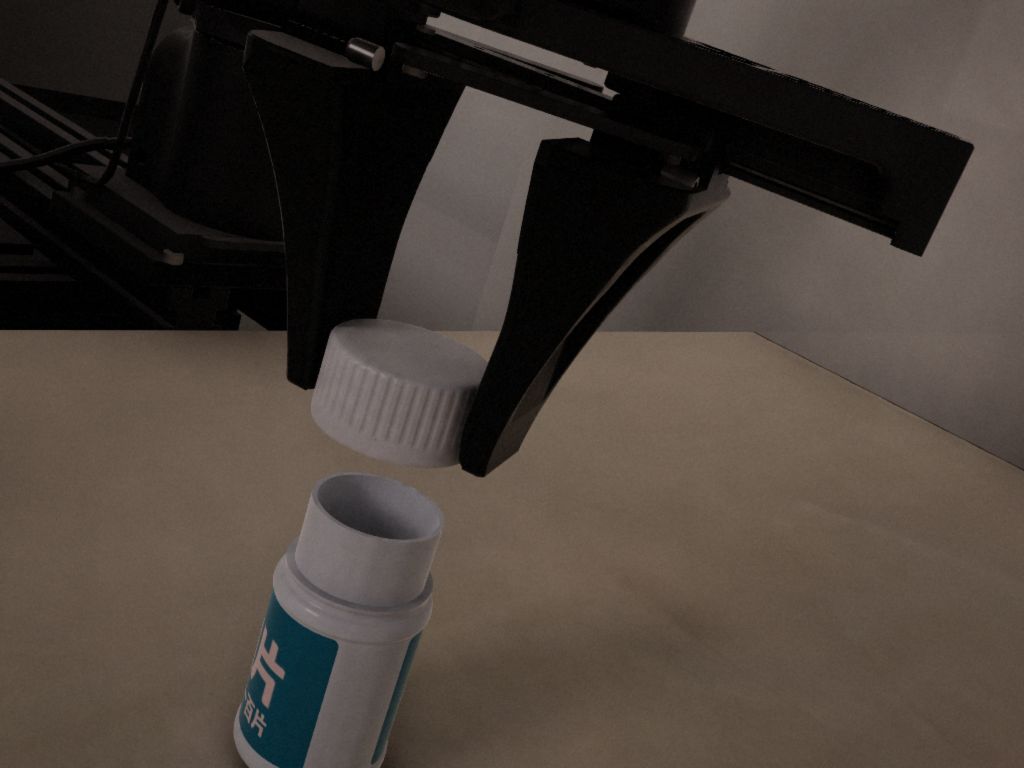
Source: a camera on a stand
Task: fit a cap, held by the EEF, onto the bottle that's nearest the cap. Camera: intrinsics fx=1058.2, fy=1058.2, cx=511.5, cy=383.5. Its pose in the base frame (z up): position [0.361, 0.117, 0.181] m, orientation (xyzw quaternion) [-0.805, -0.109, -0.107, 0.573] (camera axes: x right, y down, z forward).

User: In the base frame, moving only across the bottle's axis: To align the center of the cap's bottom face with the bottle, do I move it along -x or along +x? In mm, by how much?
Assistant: +x, 1.6 mm
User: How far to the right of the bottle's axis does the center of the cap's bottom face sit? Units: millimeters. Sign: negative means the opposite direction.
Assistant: -2.0
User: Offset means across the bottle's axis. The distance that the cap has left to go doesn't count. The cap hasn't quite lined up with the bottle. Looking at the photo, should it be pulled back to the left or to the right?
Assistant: It should be pulled back to the right.
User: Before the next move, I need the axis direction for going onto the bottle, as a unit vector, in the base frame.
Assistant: [0.00, 0.00, -1.00]
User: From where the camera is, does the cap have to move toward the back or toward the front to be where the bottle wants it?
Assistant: back
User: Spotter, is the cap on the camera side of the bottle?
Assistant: Yes
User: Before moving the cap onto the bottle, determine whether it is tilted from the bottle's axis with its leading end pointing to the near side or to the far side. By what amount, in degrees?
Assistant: 0°
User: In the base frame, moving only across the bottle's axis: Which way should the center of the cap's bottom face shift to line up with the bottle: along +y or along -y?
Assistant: +y
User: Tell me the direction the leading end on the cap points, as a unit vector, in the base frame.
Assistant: [0.00, 0.01, -1.00]
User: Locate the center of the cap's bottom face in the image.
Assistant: (392, 427)
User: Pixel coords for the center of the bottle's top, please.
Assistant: (379, 505)
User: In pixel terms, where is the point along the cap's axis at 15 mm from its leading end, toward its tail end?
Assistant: (411, 364)
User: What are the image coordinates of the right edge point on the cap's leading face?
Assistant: (473, 450)
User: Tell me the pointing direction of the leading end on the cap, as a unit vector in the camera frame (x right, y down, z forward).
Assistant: [-0.30, 0.90, 0.33]
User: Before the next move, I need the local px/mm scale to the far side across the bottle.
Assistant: 2.0
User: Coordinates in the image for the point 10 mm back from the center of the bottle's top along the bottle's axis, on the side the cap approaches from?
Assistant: (390, 467)
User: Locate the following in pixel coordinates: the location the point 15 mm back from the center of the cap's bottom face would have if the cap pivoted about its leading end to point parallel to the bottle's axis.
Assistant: (411, 363)
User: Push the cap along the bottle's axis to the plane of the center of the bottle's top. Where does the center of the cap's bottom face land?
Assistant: (366, 518)
